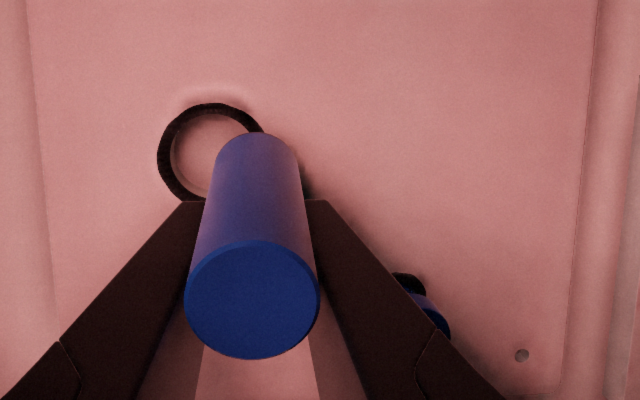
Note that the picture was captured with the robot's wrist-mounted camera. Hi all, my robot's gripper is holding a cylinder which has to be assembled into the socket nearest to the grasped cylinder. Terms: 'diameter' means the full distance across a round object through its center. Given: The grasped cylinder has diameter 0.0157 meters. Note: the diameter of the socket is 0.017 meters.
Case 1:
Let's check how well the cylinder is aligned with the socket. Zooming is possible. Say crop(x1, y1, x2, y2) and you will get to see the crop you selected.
crop(130, 120, 380, 370)
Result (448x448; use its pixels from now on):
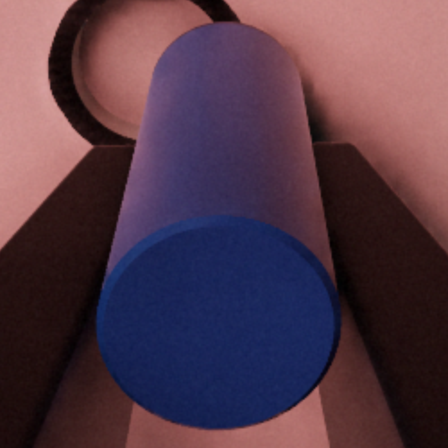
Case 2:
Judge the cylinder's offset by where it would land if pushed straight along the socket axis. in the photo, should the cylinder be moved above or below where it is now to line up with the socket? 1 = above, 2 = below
1
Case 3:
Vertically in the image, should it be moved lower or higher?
Higher
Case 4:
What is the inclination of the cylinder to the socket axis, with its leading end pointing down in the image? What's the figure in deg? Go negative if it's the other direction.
-7
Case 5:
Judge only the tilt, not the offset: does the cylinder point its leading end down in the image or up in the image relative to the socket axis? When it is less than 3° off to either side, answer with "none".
Up
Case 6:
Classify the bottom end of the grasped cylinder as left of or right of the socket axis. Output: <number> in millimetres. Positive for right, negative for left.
8.2
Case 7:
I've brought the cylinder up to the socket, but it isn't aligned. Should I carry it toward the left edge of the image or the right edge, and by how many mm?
The left edge, 8.2 mm
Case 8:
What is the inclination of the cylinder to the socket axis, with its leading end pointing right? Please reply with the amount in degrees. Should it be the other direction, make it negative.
1
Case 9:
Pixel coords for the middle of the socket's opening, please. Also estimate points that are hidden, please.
x=150, y=67
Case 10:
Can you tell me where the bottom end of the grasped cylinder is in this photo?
x=226, y=93
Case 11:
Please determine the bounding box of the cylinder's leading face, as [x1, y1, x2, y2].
[150, 20, 301, 163]
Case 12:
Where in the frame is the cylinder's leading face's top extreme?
x=224, y=20
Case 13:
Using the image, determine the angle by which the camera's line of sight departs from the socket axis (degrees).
10
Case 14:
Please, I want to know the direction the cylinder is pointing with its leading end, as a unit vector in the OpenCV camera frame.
[-0.08, -0.35, 0.93]
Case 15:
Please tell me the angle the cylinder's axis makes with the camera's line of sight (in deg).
18
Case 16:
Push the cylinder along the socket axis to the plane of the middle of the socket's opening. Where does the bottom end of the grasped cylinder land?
x=225, y=79
